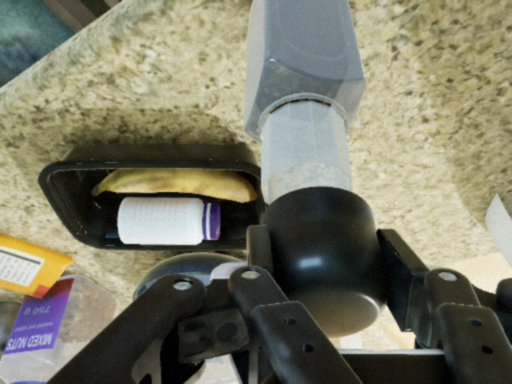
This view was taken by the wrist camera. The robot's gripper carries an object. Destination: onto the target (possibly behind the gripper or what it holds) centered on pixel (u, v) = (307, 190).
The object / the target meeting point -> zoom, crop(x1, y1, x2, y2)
crop(170, 80, 410, 320)
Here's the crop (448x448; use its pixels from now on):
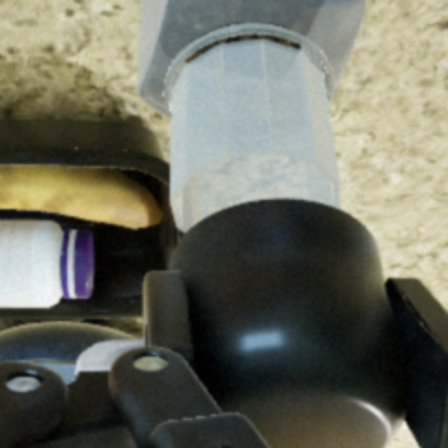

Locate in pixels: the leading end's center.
[273, 269]

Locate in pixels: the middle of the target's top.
[256, 206]

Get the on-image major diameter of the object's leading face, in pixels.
211 px

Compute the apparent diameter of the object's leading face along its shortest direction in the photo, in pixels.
129 px

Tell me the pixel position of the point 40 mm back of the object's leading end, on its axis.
[288, 436]

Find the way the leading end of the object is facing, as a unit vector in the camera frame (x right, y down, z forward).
[0.02, -0.74, 0.67]

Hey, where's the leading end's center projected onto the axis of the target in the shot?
[260, 270]

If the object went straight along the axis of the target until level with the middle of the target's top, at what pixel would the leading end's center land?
[268, 205]

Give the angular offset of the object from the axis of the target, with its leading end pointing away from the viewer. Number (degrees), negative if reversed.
4

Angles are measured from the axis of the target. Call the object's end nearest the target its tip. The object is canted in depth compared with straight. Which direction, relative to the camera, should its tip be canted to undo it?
Toward the camera
